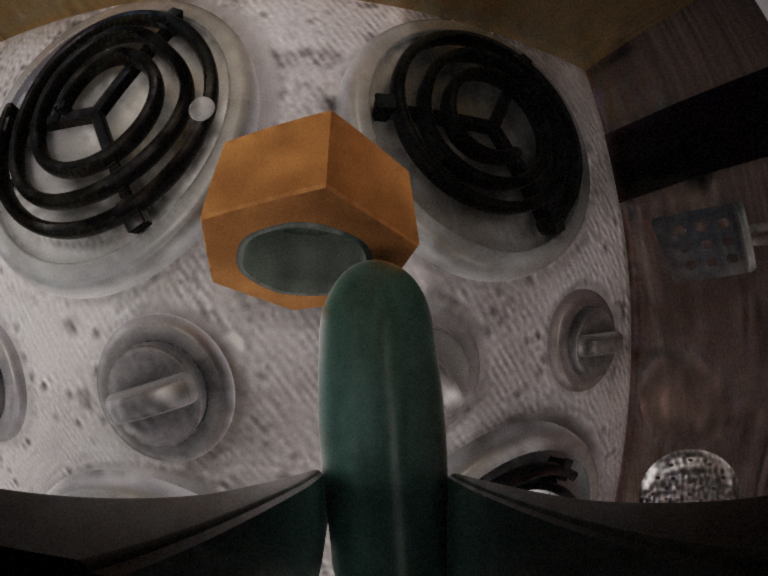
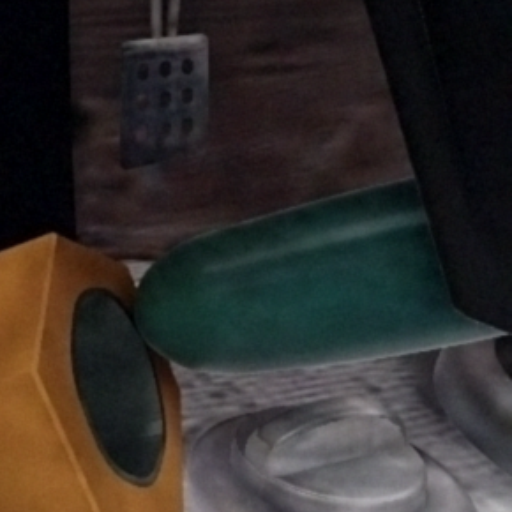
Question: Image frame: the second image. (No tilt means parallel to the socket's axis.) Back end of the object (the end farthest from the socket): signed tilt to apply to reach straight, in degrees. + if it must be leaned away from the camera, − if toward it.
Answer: -2°
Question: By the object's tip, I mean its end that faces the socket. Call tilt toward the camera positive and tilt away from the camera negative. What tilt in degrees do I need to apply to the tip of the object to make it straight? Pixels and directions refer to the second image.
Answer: -2°
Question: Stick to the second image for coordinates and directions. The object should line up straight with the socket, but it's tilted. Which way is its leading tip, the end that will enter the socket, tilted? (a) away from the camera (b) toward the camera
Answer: b
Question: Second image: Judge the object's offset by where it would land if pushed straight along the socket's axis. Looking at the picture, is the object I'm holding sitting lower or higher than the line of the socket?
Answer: higher
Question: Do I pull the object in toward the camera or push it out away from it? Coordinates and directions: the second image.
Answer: Pull it in toward the camera, 12.2 mm.
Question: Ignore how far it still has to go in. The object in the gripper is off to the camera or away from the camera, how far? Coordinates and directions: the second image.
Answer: Away from the camera, 12.2 mm.
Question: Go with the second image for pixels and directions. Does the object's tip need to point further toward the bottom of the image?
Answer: Yes
